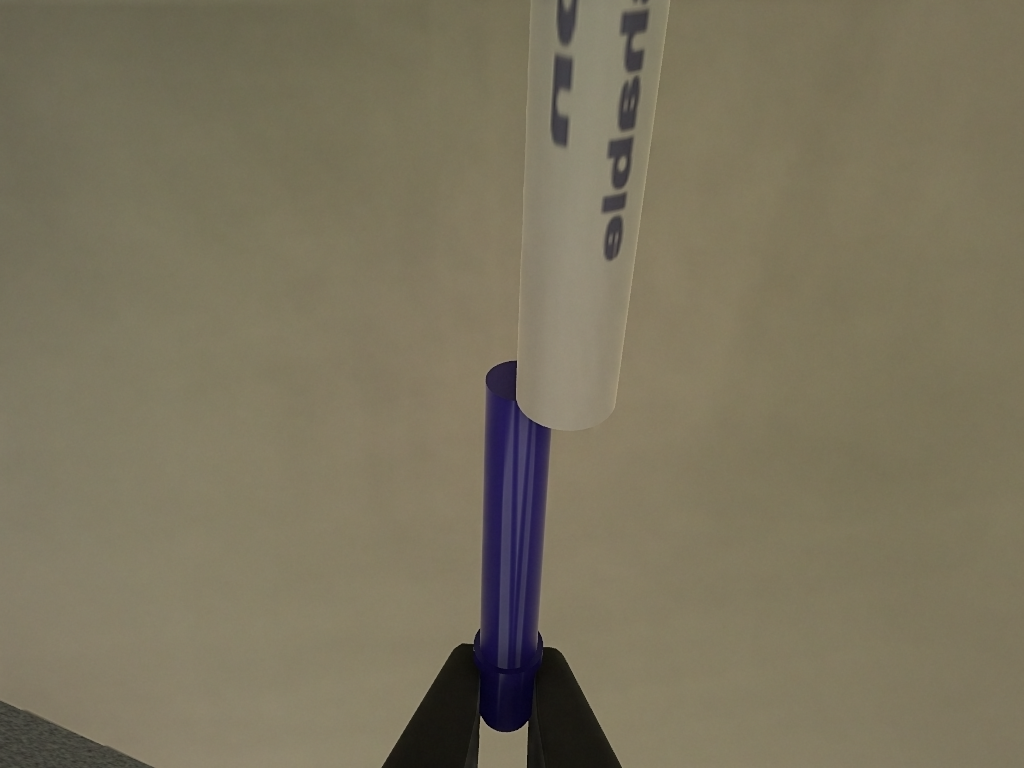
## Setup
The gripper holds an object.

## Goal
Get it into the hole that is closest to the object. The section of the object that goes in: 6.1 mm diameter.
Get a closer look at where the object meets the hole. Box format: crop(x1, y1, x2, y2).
crop(370, 190, 820, 640)
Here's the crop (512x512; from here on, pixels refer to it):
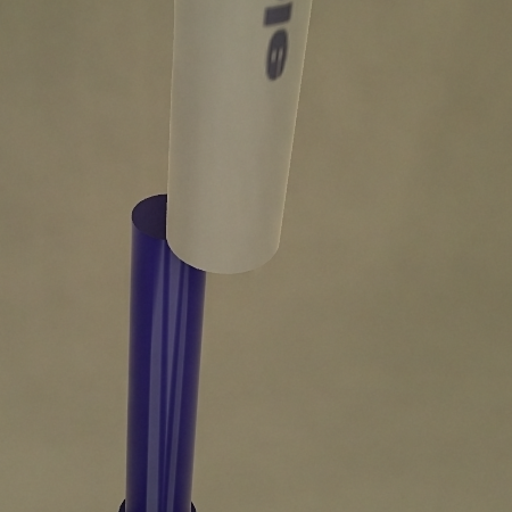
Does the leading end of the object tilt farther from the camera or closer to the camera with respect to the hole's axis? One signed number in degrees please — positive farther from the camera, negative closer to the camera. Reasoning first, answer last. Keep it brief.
Leading end at (170, 216)
30 mm back along its center line: (159, 473)
If it were straight, that would be at (161, 457)
The difference has a component of 17.2 px closer to the camera
At about 8.8 px/mm, that's 17.2 / 8.8 = 2.0 mm
Its rear end leans asin(2.0 / 30) = 4° that way, so its leading end points farther from the camera
Final answer: 4
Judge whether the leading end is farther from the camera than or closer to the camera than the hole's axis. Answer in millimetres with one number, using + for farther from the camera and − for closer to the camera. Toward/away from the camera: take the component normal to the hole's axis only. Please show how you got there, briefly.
Leading end at (170, 216), hole at (222, 234)
Gap along the axis ≈ 1.6 mm
Pushed straight in, it lands at (171, 200)
Its miss has a component of 31.1 px farther from the camera
Scale that way ≈ 8.71 px/mm
Offset = 31.1 / 8.71 = 3.6 mm
Final answer: 3.6
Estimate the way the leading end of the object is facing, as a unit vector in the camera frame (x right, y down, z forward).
[0.03, -0.80, -0.59]
